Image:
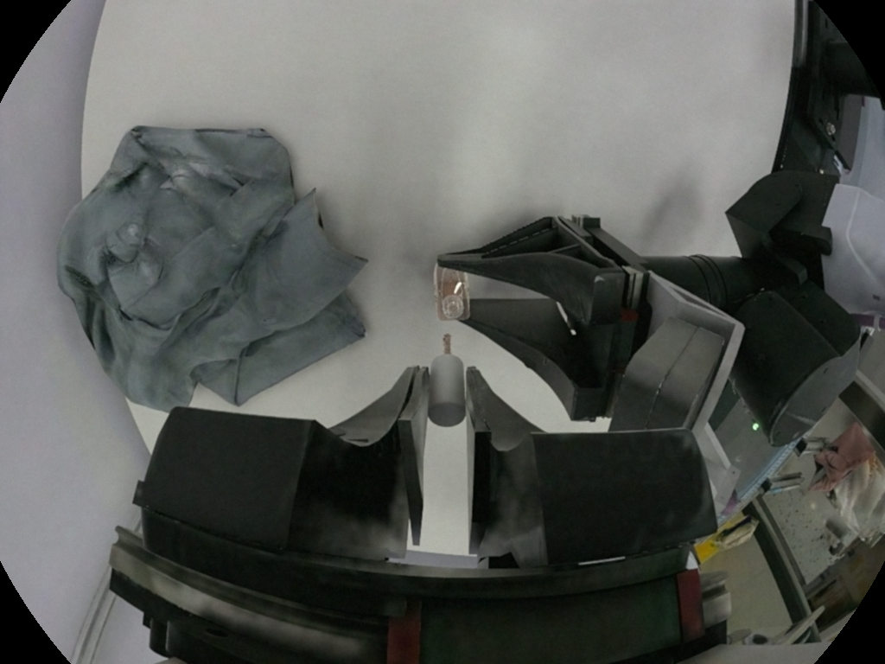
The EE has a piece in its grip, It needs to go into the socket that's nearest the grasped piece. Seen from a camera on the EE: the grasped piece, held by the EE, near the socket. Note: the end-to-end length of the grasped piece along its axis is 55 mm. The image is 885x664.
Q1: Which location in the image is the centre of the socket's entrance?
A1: (452,310)

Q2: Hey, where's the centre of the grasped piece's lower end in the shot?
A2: (447,335)

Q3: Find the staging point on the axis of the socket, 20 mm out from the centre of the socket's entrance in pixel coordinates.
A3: (453,328)

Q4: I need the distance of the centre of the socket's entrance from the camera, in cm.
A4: 18.9 cm

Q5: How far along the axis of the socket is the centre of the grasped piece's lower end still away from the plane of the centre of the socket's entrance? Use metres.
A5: 0.021 m

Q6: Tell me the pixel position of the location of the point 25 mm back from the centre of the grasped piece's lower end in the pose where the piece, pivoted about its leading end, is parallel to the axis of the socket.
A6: (447,364)

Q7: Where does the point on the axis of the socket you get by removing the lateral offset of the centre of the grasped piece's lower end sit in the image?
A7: (453,329)

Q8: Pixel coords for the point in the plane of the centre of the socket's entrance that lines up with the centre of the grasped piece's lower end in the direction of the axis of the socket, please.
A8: (447,316)

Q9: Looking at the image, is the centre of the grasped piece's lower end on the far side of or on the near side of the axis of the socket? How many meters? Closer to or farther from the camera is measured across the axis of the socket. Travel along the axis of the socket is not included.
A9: 0.004 m to the far side

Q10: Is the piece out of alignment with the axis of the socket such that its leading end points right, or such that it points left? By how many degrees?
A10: 0°

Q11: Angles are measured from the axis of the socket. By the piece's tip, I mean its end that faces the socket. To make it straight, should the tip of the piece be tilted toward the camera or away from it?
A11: The tip should be tilted 4° away from the camera.

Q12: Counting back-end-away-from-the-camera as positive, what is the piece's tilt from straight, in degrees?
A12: 4 degrees

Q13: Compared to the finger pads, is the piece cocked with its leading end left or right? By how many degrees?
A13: 1° left
